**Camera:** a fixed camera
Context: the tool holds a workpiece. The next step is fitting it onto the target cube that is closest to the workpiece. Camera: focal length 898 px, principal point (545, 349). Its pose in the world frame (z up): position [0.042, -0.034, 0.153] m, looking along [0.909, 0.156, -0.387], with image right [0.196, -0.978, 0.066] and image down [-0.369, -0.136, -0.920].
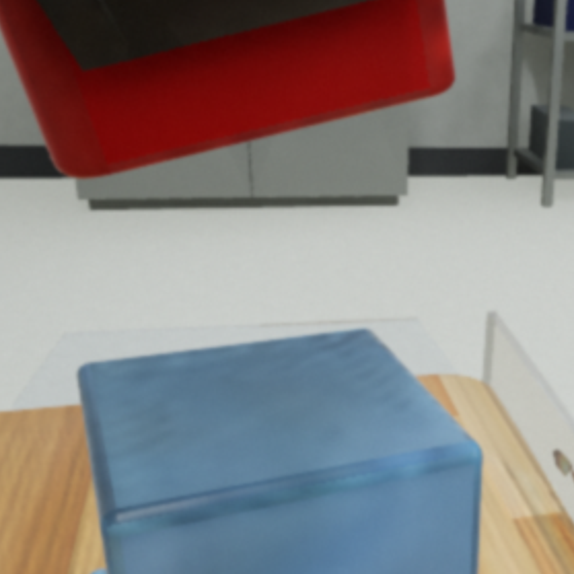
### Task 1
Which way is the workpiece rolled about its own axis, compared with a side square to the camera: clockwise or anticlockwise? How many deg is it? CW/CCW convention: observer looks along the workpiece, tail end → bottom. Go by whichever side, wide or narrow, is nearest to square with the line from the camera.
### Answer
Anticlockwise, 8°

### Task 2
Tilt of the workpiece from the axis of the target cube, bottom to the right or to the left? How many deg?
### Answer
Right, 11°

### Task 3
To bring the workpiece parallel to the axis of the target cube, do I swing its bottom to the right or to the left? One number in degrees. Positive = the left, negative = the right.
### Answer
+11

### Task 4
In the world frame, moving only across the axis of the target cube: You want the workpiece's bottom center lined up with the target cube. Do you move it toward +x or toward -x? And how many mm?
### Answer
-x, 5.3 mm

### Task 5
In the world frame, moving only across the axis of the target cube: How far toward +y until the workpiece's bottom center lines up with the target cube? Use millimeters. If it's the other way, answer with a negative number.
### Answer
-4.0

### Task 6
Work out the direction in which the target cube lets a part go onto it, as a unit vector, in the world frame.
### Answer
[0.00, 0.00, -1.00]

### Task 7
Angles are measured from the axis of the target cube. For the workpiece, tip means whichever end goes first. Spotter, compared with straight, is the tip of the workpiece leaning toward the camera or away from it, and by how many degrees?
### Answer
Away from the camera, 8°

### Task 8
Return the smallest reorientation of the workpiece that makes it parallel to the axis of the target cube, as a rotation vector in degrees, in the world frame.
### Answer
[6, 12, 0]

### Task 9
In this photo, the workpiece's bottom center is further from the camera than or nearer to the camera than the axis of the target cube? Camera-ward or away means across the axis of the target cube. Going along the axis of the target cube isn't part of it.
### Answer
Further

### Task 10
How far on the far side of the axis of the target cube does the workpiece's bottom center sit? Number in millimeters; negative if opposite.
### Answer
+6.6

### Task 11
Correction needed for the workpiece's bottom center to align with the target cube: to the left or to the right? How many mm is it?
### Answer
Right, 0.9 mm

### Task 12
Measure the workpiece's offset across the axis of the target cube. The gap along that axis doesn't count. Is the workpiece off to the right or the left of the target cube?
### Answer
It's off to the left.

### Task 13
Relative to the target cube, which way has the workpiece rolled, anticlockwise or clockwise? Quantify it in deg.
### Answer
0°

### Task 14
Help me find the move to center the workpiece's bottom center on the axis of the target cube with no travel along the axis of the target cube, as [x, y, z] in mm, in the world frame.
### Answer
[-5.3, -4.0, 0.0]
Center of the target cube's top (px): (267, 399)
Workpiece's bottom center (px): (237, 88)
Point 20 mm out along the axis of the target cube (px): (254, 171)
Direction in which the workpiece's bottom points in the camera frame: [0.08, 0.83, 0.55]
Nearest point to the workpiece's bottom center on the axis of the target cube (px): (249, 100)
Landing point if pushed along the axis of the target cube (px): (255, 369)
